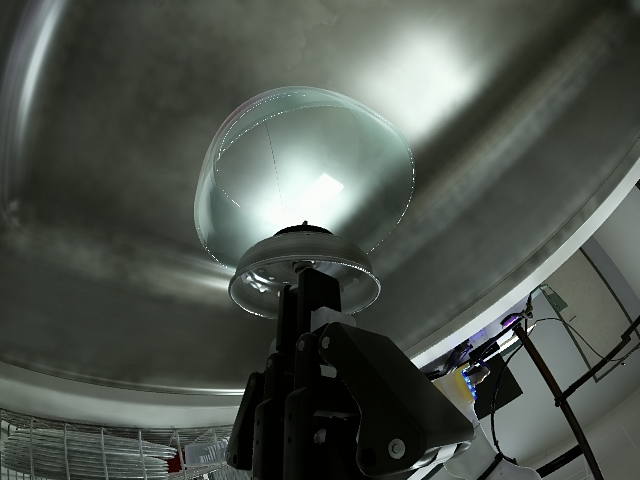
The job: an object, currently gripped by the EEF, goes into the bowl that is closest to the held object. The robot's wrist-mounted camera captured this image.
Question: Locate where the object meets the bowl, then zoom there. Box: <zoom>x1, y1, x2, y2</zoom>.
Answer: <zoom>150, 0, 540, 390</zoom>
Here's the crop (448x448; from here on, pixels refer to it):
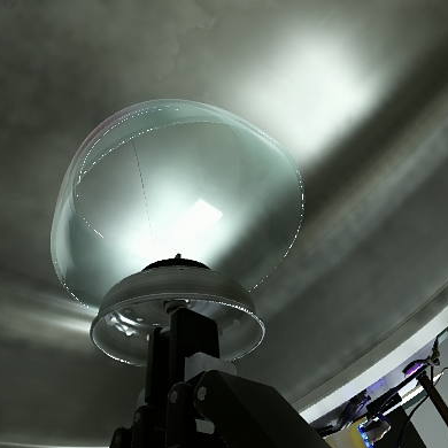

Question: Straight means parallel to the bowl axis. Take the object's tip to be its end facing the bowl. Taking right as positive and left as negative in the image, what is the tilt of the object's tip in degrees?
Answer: 16°

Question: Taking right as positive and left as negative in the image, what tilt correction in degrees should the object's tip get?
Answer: -16°

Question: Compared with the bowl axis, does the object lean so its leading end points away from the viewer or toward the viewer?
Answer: Toward

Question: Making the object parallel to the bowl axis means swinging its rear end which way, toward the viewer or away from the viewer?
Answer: Toward

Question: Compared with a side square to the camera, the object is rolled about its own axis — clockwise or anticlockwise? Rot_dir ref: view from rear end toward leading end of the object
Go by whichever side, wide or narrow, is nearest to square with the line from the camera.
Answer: Clockwise

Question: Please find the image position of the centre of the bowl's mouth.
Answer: [188, 245]

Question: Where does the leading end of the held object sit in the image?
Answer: [176, 257]

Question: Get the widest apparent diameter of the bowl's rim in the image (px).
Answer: 255

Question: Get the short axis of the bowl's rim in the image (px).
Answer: 188

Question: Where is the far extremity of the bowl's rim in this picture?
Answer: [212, 310]

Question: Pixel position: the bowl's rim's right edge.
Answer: [301, 200]

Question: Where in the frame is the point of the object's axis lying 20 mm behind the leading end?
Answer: [176, 288]

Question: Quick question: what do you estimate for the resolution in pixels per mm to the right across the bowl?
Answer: 1.8

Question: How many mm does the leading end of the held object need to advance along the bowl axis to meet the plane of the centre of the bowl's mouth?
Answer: 8.1 mm

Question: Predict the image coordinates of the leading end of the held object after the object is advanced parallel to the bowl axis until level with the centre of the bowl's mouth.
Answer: [172, 247]
